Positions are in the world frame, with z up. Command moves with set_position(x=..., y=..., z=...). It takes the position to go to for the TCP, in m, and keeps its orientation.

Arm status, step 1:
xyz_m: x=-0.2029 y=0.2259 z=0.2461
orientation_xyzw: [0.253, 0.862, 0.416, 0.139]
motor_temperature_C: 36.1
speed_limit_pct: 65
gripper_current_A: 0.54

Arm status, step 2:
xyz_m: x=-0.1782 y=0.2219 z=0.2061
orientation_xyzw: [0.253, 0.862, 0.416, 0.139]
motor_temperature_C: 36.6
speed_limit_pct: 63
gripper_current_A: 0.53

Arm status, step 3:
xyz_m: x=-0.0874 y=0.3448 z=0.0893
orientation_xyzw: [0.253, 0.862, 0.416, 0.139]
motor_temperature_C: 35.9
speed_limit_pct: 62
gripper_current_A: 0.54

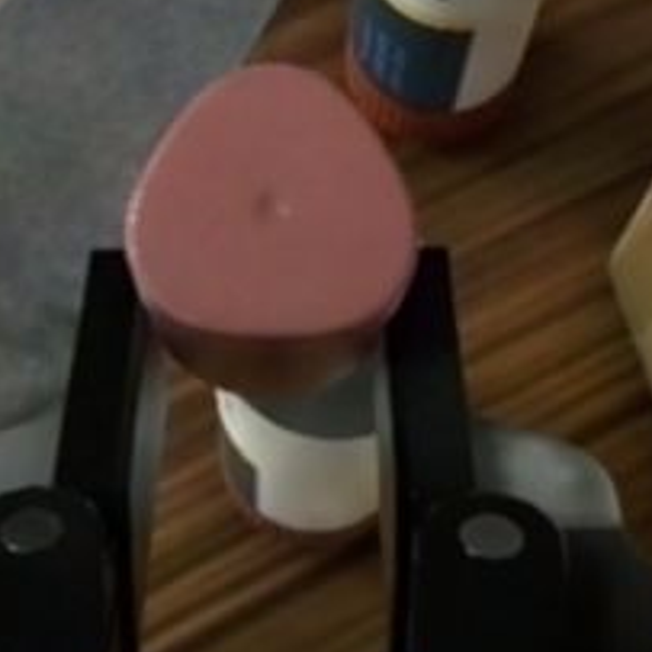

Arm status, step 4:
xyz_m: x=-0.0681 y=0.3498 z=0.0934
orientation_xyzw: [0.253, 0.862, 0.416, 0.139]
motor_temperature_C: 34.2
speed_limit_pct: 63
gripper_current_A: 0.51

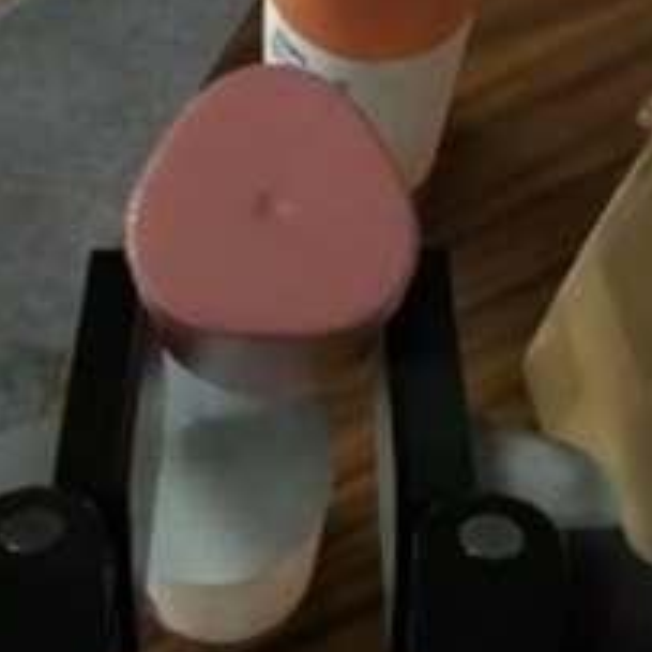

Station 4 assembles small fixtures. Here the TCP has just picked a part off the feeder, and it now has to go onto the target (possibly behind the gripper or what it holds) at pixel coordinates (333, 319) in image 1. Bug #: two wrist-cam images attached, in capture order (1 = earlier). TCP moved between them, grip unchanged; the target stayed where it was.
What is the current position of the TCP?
x=-0.0681 y=0.3498 z=0.0934
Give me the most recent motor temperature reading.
34.2 C
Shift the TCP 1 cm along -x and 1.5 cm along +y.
set_position(x=-0.0781, y=0.3648, z=0.0934)
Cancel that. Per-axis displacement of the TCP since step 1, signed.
x=0.1348 y=0.1239 z=-0.1527
